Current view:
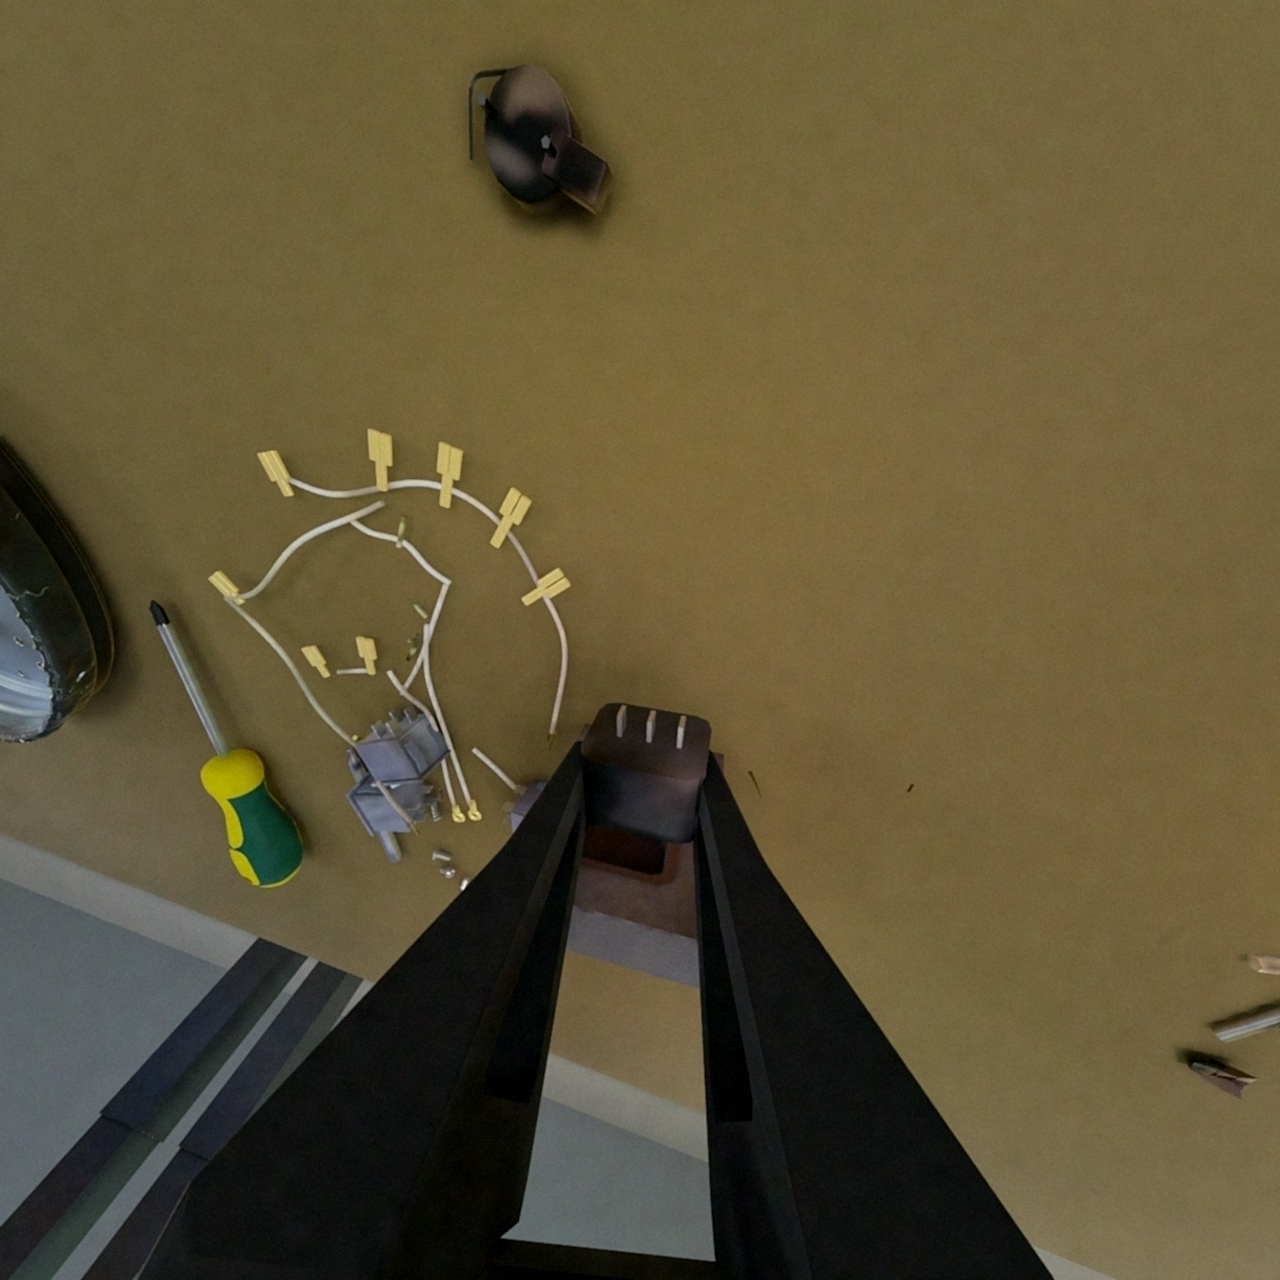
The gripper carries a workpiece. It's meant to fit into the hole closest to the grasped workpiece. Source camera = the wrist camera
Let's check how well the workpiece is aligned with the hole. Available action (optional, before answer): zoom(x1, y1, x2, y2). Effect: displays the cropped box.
zoom(410, 640, 880, 1110)
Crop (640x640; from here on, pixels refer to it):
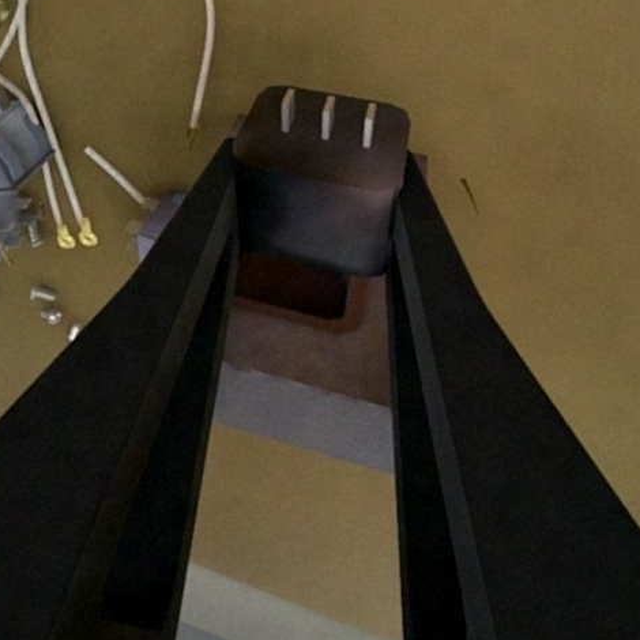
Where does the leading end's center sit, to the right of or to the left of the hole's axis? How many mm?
right, 4.7 mm
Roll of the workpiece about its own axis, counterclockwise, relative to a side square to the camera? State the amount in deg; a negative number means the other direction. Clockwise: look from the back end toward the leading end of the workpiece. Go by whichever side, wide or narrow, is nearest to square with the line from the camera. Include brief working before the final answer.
Across its leading end, its midline runs from [250, 200] to [395, 232]
Square to the camera, that would run from [246, 212] to [395, 219]
So it's rolled about 11° clockwise
Answer: -11
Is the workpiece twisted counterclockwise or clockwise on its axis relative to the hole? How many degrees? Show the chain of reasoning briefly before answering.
Across its leading end, its midline runs from [250, 200] to [395, 232]
Matched to the hole, that would run from [249, 203] to [395, 229]
So it's rolled about 3° clockwise
Answer: clockwise, 3°
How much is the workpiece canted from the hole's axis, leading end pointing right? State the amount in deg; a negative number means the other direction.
6
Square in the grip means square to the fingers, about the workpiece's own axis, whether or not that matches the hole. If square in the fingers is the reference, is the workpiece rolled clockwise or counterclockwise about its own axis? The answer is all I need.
clockwise
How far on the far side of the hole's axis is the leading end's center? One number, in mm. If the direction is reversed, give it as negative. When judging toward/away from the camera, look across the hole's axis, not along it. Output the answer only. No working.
-14.7
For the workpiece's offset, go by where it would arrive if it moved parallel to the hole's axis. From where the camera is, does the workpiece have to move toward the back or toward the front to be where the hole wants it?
back
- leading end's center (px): [321, 215]
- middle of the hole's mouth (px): [291, 261]
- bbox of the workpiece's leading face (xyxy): [230, 161, 401, 283]
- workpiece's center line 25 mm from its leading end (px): [325, 115]
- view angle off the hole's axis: 35°
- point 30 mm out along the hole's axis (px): [304, 175]
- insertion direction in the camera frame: [-0.12, 0.86, 0.50]
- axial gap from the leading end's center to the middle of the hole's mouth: 36.1 mm
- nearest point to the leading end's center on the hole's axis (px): [307, 155]
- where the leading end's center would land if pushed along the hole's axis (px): [301, 324]
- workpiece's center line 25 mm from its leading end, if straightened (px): [339, 116]
